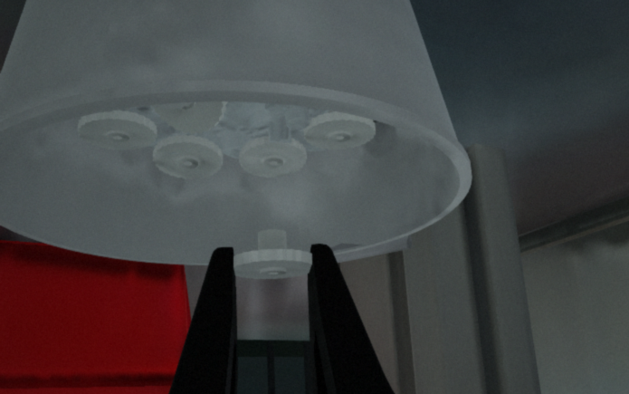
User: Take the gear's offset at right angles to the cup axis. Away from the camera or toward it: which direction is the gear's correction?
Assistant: Away from the camera.
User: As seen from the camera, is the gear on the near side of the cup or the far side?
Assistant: near
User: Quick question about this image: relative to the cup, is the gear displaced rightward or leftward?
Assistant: It's displaced rightward.
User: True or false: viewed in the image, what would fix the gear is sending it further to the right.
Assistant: False
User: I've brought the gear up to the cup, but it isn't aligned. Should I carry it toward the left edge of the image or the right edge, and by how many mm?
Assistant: The left edge, 7 mm
